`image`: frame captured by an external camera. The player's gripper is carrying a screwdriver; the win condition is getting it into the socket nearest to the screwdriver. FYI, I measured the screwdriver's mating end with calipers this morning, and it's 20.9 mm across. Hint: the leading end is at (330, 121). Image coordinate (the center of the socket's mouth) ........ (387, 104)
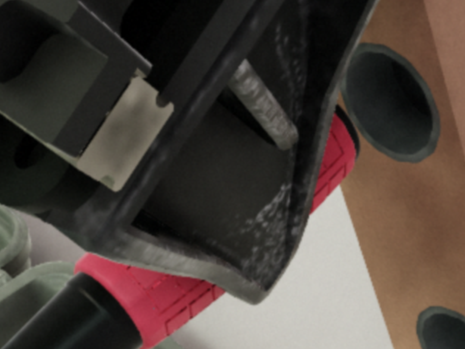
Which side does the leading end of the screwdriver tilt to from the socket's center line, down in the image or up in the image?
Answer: up
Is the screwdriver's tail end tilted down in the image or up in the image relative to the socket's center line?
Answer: down
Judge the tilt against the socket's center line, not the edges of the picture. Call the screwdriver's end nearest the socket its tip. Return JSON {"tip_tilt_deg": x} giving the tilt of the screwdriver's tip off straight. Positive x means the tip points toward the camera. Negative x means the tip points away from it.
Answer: {"tip_tilt_deg": 4}
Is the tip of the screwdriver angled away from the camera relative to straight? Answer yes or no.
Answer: no
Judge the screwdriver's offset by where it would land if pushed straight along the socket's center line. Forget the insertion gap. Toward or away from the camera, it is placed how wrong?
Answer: Too far away from the camera
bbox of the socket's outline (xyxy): [345, 52, 432, 154]
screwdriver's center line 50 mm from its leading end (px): (135, 287)
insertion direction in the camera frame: [0.72, -0.50, 0.48]
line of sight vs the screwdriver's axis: 59 degrees
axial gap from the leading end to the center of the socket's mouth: 12.3 mm
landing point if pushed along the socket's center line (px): (374, 93)
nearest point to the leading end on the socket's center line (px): (344, 133)
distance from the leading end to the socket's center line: 3.7 mm
